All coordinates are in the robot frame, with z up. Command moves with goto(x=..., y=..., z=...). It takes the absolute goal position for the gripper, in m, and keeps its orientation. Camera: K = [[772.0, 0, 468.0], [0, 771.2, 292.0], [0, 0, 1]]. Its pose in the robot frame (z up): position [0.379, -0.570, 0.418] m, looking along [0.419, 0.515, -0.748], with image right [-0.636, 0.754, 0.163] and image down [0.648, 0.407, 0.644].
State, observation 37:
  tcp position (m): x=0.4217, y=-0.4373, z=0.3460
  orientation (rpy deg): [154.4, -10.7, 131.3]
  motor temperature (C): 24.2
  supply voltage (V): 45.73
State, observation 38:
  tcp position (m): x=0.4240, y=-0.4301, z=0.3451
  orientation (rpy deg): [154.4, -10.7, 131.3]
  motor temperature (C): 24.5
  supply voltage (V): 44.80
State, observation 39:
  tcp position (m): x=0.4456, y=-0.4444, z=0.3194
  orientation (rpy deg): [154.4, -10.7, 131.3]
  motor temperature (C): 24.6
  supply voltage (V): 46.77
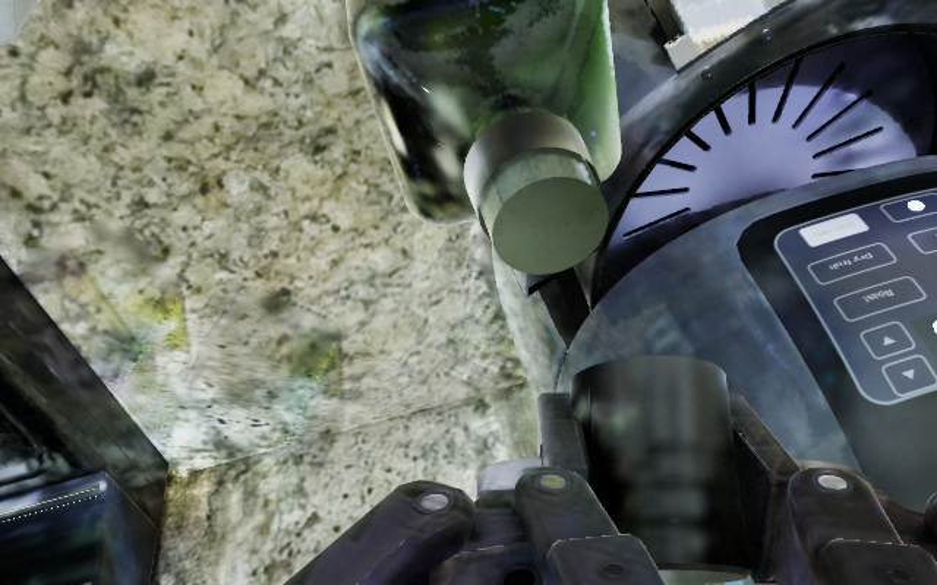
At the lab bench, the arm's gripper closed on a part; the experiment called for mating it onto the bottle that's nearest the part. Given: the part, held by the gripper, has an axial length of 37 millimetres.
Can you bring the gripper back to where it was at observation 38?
goto(x=0.4240, y=-0.4301, z=0.3451)

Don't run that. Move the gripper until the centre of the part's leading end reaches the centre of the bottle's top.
goto(x=0.4439, y=-0.4597, z=0.2795)

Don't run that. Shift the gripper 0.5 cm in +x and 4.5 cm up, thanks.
goto(x=0.4506, y=-0.4444, z=0.3644)
